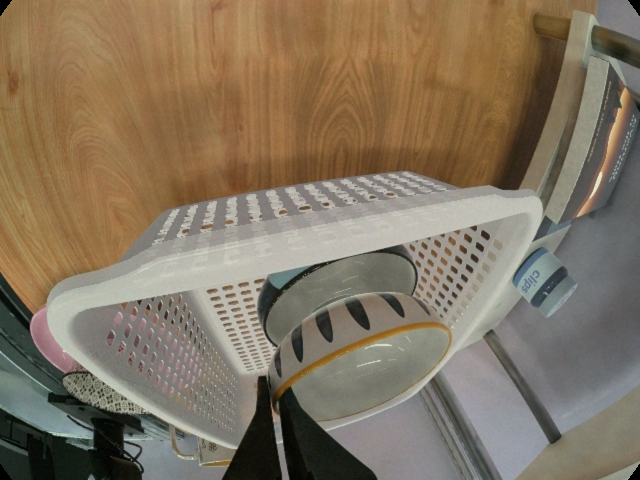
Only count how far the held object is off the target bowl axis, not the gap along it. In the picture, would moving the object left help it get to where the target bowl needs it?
No

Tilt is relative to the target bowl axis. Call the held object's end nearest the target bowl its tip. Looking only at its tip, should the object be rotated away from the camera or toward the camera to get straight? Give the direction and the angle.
Toward the camera, 4°

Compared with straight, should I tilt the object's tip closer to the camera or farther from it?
Closer to the camera.

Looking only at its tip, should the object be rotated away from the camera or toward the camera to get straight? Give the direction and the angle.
Toward the camera, 4°
